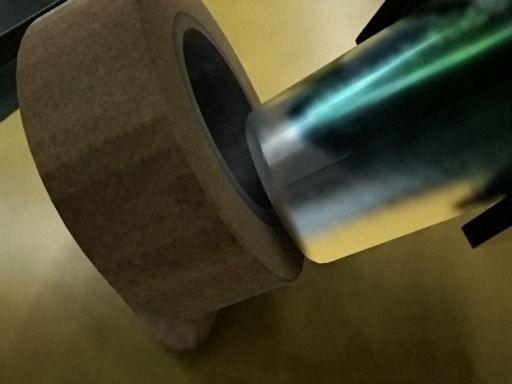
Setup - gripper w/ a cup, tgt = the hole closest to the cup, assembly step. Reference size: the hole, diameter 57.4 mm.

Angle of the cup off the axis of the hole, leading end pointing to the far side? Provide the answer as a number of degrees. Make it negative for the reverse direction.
-3.1
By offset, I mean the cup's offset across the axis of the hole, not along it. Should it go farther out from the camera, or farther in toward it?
Farther in toward the camera, 7.7 mm.
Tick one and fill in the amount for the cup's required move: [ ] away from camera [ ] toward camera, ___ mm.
Toward camera, 7.7 mm
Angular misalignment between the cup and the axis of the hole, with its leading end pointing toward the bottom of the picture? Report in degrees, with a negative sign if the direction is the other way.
+2.7
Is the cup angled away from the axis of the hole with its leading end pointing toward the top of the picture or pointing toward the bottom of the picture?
Down
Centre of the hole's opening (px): [235, 120]
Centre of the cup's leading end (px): [279, 190]
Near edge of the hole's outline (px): [205, 123]
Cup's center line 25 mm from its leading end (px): [354, 155]
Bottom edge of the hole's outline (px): [274, 209]
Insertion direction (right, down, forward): [-0.89, 0.38, 0.26]
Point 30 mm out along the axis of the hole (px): [330, 75]
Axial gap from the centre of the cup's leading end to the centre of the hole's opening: 1.9 mm
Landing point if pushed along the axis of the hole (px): [274, 193]
